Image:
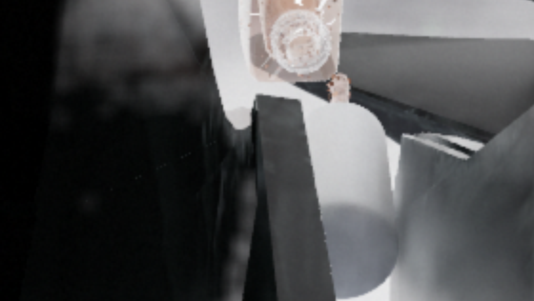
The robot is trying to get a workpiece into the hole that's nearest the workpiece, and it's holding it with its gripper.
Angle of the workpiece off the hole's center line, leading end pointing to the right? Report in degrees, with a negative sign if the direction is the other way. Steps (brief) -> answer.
Leading end at (339, 81)
50 mm back along its center line: (340, 237)
If it were straight, that would be at (400, 243)
The difference has a component of 55.1 px to the left
At about 7.62 px/mm, that's 55.1 / 7.62 = 7.2 mm
Its rear end leans asin(7.2 / 50) = 8° that way, so its leading end points to the right
Answer: 8
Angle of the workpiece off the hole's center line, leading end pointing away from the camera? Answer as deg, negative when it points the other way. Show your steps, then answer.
Leading end at (339, 81)
50 mm back along its center line: (340, 237)
If it were straight, that would be at (400, 243)
The difference has a component of 23.6 px nearer to the camera
At about 6.17 px/mm, that's 23.6 / 6.17 = 3.8 mm
Its rear end leans asin(3.8 / 50) = 4° that way, so its leading end points further from the camera
Answer: 4
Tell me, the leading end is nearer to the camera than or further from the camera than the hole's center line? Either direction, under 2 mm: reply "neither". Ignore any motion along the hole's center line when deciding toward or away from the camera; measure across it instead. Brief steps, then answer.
Leading end at (339, 81), hole at (303, 50)
Gap along the axis ≈ 10.2 mm
Pushed straight in, it lands at (330, 59)
Its miss has a component of 17.7 px further from the camera
Scale that way ≈ 4.54 px/mm
Offset = 17.7 / 4.54 = 3.9 mm
Answer: further
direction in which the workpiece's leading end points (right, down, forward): [-0.04, -0.32, 0.95]
